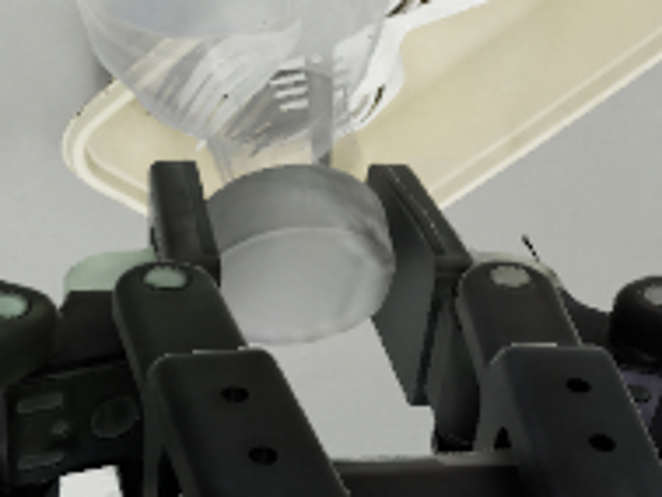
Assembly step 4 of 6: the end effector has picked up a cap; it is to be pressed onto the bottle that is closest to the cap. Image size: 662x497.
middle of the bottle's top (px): [289, 163]
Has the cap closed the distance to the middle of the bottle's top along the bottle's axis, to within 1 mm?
no
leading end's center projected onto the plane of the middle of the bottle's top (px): [267, 155]
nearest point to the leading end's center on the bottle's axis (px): [310, 234]
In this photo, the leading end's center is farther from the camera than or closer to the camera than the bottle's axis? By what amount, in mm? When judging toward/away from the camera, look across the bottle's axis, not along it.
3 mm closer
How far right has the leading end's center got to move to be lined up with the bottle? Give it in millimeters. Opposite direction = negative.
3
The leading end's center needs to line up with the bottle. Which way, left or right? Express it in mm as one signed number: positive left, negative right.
-3
